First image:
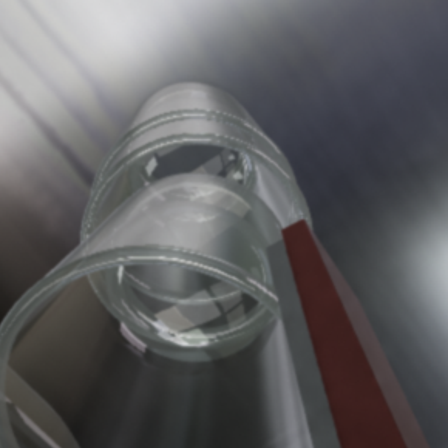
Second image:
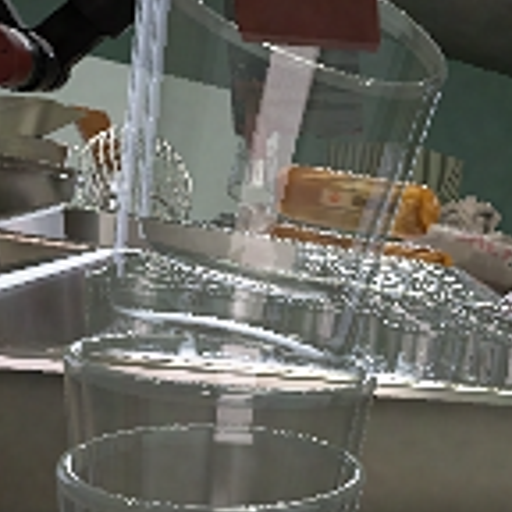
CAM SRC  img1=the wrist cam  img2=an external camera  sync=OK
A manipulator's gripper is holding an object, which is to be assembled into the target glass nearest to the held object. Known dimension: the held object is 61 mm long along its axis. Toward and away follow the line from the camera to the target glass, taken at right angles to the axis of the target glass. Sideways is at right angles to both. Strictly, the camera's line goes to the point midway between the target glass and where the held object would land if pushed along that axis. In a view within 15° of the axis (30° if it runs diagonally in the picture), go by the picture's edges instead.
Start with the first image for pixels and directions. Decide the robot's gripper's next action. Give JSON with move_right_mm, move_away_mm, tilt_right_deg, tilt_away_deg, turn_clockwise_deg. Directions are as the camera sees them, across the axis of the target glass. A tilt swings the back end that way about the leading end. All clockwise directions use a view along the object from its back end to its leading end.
{"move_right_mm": 0.2, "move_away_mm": -0.7, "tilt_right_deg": 7, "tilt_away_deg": 3, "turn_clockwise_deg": 0}
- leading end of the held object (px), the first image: (197, 258)
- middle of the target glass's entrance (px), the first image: (197, 247)
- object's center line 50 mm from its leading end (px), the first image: (165, 384)
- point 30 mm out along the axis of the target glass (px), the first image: (201, 315)
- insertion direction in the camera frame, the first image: [-0.02, -0.32, 0.95]
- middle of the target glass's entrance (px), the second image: (235, 359)
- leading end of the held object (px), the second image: (234, 335)
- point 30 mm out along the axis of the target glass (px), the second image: (250, 197)
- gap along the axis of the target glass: 4 mm
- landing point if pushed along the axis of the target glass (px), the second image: (232, 358)
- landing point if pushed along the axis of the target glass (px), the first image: (196, 250)

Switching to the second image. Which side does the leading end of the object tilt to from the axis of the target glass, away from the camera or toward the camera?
toward

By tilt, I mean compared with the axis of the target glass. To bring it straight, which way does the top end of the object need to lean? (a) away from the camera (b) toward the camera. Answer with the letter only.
b
